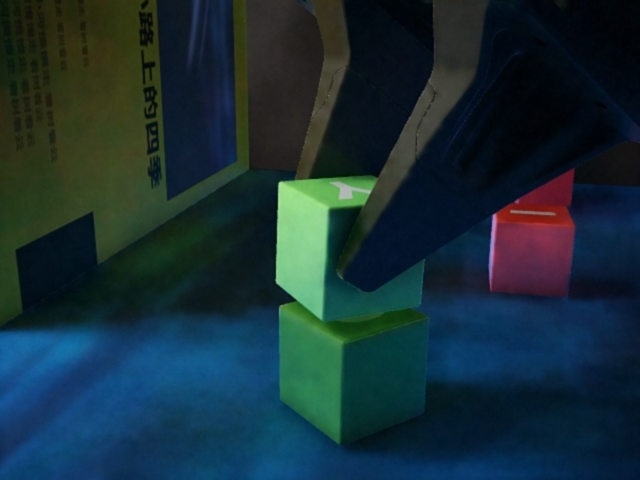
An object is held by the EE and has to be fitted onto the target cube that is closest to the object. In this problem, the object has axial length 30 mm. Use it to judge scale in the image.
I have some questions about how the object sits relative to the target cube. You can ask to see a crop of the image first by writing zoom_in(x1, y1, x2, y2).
zoom_in(220, 130, 500, 410)
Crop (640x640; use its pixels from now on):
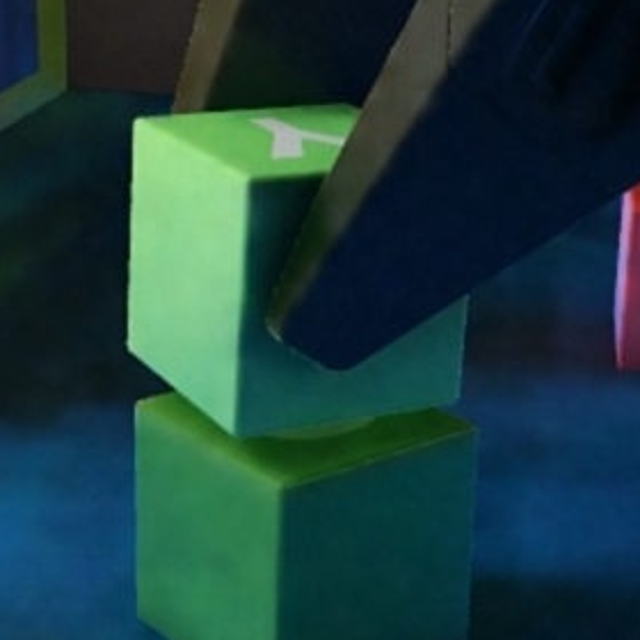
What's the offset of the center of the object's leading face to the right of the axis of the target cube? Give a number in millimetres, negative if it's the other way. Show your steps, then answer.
Leading end at (288, 377), target cube at (305, 411)
Gap along the axis ≈ 3.4 mm
Pushed straight on, it lands at (287, 403)
Its miss has a component of 17.6 px left
Scale that way ≈ 8.3 px/mm
Offset = 17.6 / 8.3 = 2.1 mm
Answer: -2.1
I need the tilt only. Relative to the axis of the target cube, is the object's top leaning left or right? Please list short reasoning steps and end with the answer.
Leading end at (288, 377)
20 mm back along its center line: (297, 218)
If it were straight, that would be at (291, 218)
The difference has a component of 5.9 px right
At about 8.54 px/mm, that's 5.9 / 8.54 = 0.7 mm
Its top leans asin(0.7 / 20) = 2° that way, so its leading end points left
Answer: Right
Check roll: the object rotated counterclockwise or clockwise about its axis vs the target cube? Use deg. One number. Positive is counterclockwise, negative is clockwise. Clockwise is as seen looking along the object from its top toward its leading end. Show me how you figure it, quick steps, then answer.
Across its leading end, its midline runs from (176, 393) to (393, 361)
Matched to the target cube, that would run from (185, 400) to (382, 355)
So it's rolled about 9° clockwise
Answer: -9
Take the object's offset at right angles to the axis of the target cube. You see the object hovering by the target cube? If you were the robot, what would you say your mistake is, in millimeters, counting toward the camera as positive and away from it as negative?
-2.4 mm
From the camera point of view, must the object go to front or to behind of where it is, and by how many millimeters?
To front, 2.4 mm
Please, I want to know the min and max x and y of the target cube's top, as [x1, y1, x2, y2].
[131, 349, 483, 486]
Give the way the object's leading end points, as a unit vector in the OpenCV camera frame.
[-0.04, 0.95, 0.30]
